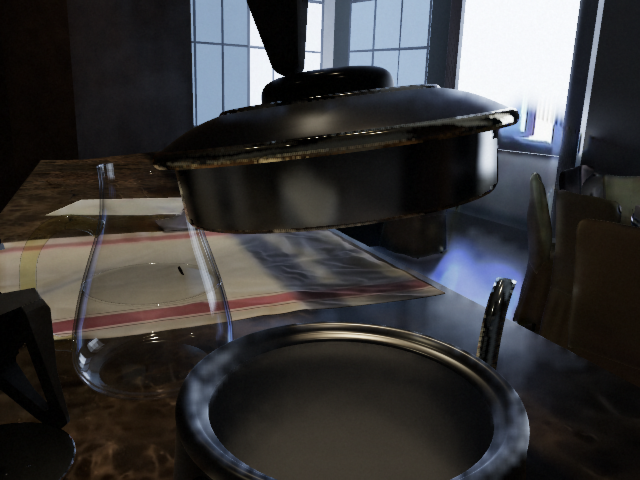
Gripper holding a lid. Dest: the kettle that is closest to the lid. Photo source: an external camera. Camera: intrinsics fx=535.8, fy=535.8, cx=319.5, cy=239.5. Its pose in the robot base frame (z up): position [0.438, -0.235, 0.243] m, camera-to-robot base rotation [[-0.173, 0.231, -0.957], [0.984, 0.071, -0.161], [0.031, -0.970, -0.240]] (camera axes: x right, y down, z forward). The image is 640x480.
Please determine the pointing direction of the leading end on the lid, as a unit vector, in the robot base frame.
[-0.01, 0.16, -0.99]
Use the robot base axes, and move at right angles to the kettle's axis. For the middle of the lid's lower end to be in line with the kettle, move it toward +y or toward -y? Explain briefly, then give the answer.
Move to the right ≈ 4.6 mm, along [-0.11, 0.99, 0.00]
Move further from the camera ≈ 8.7 mm, along [-0.99, -0.11, 0.00]
y: 4.6 × 0.99 + 8.7 × -0.11 = 3.6 mm
=> +y
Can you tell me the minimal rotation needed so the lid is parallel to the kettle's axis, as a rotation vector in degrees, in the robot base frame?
[-9, 0, 0]
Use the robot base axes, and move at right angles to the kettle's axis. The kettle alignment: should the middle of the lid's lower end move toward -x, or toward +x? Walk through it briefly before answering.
Move to the right ≈ 4.6 mm, along [-0.11, 0.99, 0.00]
Move further from the camera ≈ 8.7 mm, along [-0.99, -0.11, 0.00]
x: 4.6 × -0.11 + 8.7 × -0.99 = -9.1 mm
=> -x
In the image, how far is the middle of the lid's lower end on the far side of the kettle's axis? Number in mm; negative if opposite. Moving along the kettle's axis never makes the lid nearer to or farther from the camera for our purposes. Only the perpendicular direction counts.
-8.7
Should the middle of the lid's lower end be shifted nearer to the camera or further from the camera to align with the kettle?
further
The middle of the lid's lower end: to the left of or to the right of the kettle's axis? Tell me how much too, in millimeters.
left, 4.6 mm
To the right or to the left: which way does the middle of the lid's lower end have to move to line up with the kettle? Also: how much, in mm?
right, 4.6 mm
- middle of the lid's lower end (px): (340, 198)
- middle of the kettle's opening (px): (350, 384)
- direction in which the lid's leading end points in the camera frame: [0.13, 0.97, 0.22]
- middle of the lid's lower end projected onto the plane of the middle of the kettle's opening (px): (331, 400)
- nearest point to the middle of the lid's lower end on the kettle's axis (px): (359, 193)
